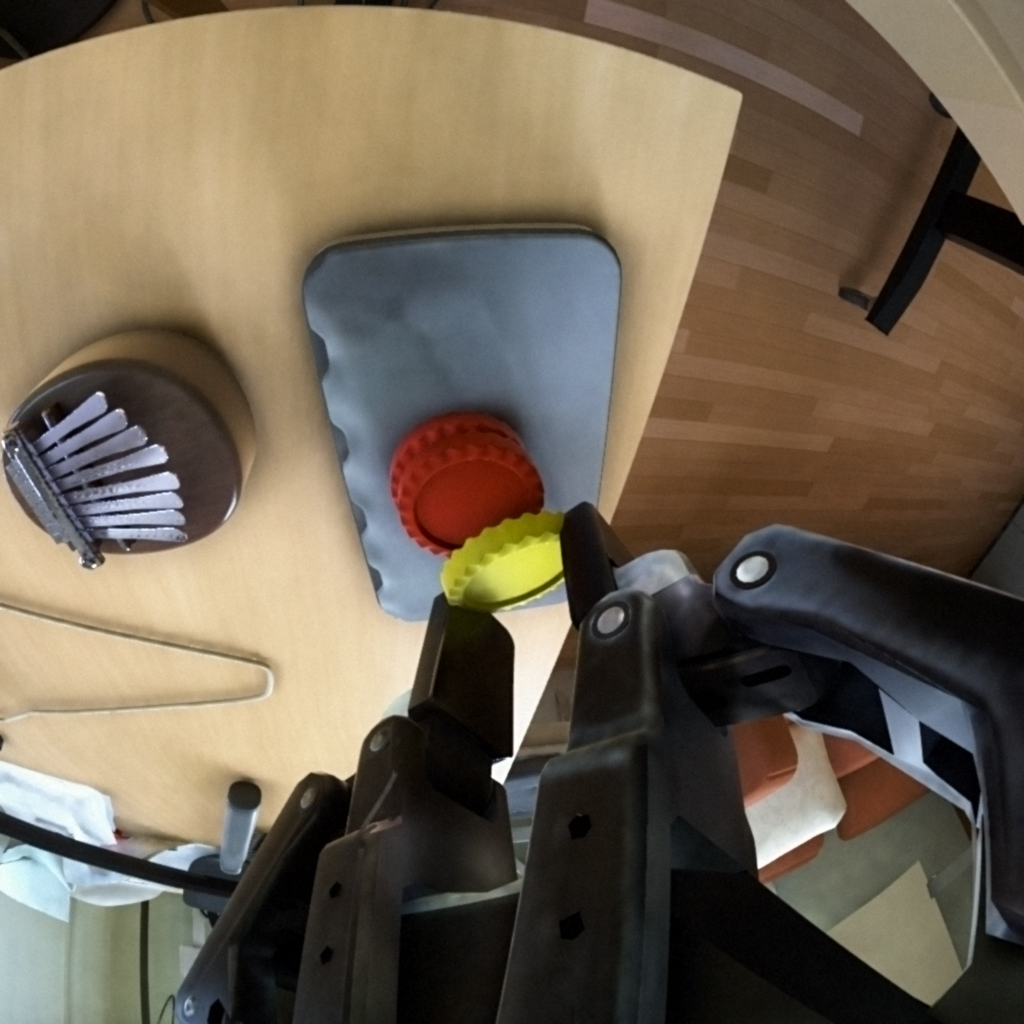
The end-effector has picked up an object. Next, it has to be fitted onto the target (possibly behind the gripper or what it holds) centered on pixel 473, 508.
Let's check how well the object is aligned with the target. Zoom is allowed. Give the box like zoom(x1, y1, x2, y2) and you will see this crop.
zoom(320, 390, 620, 690)
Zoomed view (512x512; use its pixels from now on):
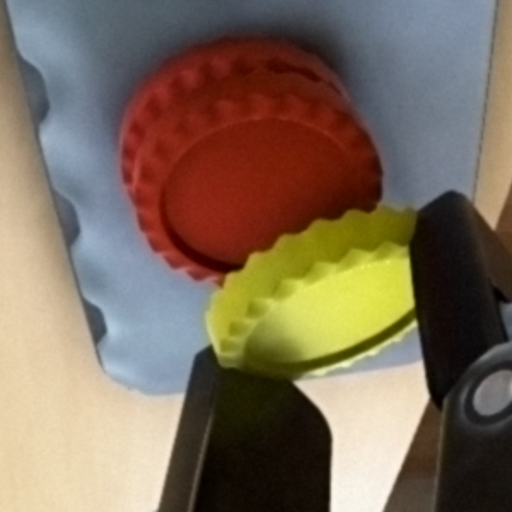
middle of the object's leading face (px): [325, 281]
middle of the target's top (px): [261, 202]
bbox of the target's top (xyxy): [133, 97, 384, 292]
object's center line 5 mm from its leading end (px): [340, 315]
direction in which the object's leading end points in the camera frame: [-0.36, -0.79, 0.50]
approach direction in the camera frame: [-0.18, -0.65, 0.74]
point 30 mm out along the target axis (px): [299, 390]
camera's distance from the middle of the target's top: 11.2 cm
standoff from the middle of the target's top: 8.2 mm
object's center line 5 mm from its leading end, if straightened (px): [333, 310]
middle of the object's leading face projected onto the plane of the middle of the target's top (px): [314, 237]
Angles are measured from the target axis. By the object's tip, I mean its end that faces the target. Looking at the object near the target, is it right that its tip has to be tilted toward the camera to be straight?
No
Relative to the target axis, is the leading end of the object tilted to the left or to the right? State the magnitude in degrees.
9 deg left
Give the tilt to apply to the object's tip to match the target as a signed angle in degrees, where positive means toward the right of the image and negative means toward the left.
+9°
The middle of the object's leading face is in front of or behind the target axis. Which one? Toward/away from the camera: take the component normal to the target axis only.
behind
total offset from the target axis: 9.9 mm
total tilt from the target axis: 19 deg
